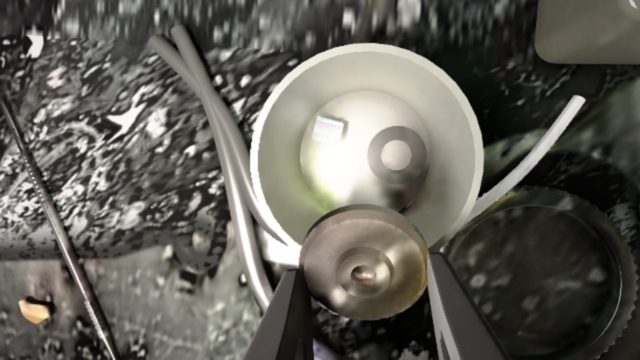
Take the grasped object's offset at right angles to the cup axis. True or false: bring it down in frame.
False
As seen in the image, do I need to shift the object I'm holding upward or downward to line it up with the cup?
upward
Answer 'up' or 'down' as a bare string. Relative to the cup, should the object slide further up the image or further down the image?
up
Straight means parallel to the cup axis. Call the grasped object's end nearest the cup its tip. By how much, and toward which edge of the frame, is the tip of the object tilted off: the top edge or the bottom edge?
17° toward the top edge
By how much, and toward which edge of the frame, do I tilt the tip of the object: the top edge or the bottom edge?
17° toward the bottom edge
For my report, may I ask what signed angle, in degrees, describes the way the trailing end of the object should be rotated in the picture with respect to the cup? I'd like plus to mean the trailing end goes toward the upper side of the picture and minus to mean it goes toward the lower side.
+17°
